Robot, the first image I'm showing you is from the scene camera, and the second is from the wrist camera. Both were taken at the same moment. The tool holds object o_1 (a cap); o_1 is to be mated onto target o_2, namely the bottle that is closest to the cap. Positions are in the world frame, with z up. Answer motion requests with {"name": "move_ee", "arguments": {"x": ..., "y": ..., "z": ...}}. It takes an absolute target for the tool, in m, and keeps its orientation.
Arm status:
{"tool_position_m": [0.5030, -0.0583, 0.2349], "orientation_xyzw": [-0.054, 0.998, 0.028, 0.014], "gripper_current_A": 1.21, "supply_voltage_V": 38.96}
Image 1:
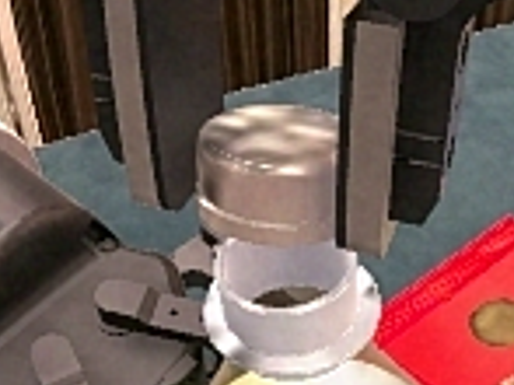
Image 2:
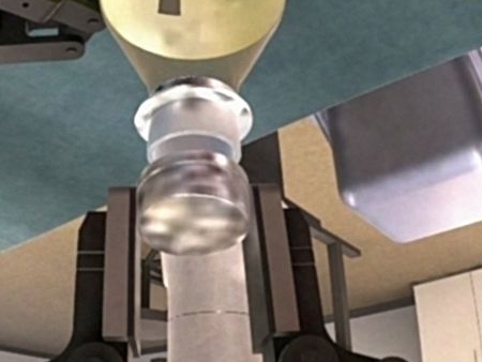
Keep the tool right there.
{"name": "move_ee", "arguments": {"x": 0.5030, "y": -0.0583, "z": 0.2349}}

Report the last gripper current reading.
1.21 A
